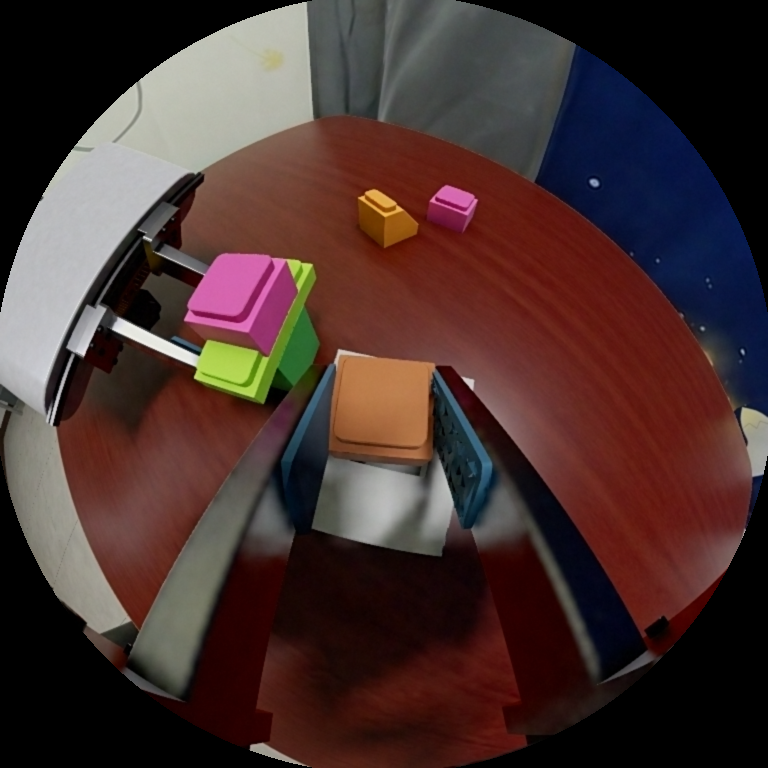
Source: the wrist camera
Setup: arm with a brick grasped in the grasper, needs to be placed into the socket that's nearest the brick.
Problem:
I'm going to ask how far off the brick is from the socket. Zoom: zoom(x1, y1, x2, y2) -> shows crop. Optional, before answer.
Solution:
zoom(240, 290, 480, 530)
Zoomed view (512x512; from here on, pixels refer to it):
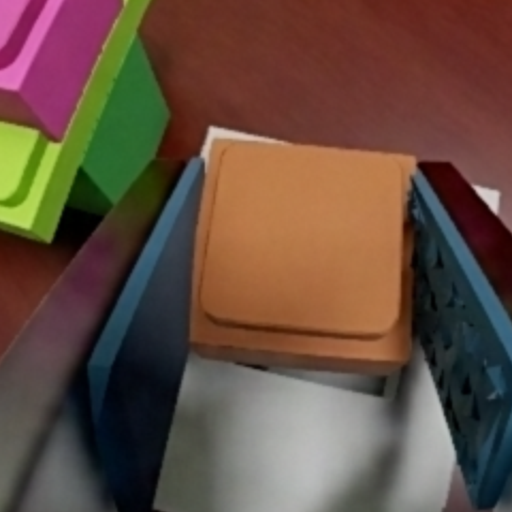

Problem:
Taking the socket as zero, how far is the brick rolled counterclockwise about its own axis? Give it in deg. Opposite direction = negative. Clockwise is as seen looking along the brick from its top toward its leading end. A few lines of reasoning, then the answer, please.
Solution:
Across its leading end, its midline runs from [212, 269] to [392, 286]
Matched to the socket, that would run from [214, 257] to [391, 298]
So it's rolled about 8° counterclockwise
Answer: 8

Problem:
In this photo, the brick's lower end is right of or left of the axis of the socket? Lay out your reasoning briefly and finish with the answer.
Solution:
Leading end at [302, 278], socket at [318, 282]
Gap along the axis ≈ 2.1 mm
Pushed straight in, it lands at [301, 280]
Its miss has a component of 16.8 px left
Scale that way ≈ 5.65 px/mm
Offset = 16.8 / 5.65 = 3.0 mm
Answer: left

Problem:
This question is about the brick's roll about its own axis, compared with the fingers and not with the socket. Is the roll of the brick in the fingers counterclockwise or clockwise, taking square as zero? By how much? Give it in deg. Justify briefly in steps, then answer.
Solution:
Across its leading end, its midline runs from [212, 269] to [392, 286]
Square in the fingers, that would run from [211, 277] to [392, 278]
So it's rolled about 5° clockwise
Answer: 5° clockwise

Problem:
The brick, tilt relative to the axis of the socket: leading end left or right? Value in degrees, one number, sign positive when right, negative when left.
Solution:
0

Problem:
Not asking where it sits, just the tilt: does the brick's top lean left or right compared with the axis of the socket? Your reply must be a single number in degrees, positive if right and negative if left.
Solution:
0

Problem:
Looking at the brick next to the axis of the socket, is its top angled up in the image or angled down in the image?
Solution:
up

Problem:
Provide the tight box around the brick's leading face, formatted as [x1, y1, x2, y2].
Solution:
[199, 187, 395, 376]

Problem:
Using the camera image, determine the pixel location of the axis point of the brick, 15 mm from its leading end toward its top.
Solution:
[304, 252]

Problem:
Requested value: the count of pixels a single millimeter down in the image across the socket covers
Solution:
5.5

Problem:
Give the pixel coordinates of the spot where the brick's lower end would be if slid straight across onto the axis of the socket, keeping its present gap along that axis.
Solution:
[319, 280]
